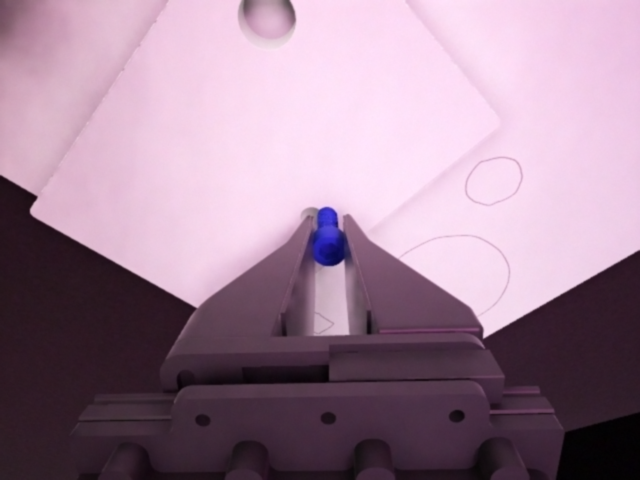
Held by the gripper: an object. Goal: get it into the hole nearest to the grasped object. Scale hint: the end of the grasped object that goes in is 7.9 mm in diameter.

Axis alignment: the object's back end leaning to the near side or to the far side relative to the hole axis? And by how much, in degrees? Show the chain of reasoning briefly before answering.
Leading end at (327, 215)
20 mm back along its center line: (328, 240)
If it were straight, that would be at (329, 246)
The difference has a component of 6.0 px to the near side
At about 2.18 px/mm, that's 6.0 / 2.18 = 2.8 mm
Its back end leans asin(2.8 / 20) = 8° that way, so its leading end points to the far side
So: near side, 8°
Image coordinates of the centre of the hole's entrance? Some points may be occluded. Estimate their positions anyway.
(311, 216)
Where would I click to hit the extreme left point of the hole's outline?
(300, 217)
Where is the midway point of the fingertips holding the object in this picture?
(330, 230)
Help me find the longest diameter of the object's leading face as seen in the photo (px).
20 px
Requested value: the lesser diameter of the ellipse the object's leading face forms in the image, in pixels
18 px
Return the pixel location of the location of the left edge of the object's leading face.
(317, 215)
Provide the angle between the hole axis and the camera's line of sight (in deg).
34°
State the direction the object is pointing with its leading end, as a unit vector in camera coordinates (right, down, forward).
[-0.01, -0.50, 0.87]
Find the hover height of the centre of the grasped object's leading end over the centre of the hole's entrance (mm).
1.3 mm
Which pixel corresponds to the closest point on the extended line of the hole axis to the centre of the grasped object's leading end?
(311, 218)
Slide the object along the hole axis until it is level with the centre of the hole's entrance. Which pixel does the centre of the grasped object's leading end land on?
(327, 213)
